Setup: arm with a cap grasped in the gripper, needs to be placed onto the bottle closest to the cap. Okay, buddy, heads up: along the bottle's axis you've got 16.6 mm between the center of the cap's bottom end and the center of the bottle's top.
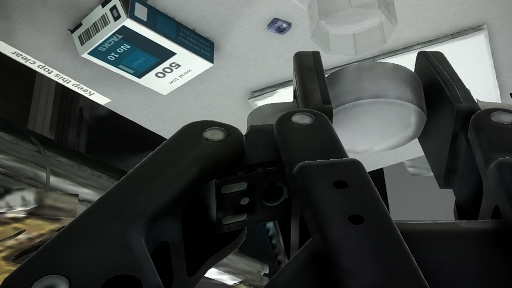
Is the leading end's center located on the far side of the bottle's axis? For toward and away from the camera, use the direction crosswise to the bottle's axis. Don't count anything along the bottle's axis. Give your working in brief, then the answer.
Leading end at (367, 92), bottle at (353, 31)
Gap along the axis ≈ 16.6 mm
Pushed straight on, it lands at (360, 43)
Its miss has a component of 12.4 px away from the camera
Scale that way ≈ 2.11 px/mm
Offset = 12.4 / 2.11 = 5.9 mm
Answer: yes
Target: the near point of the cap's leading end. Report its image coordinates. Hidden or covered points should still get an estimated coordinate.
(363, 60)
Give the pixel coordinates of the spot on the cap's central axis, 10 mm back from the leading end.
(370, 123)
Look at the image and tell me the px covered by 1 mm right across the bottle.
3.6
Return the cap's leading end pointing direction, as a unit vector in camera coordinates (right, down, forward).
[0.00, -0.87, 0.49]
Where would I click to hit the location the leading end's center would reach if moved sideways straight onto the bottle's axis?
(359, 81)
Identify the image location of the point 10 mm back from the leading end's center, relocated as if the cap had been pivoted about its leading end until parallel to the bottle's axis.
(371, 123)
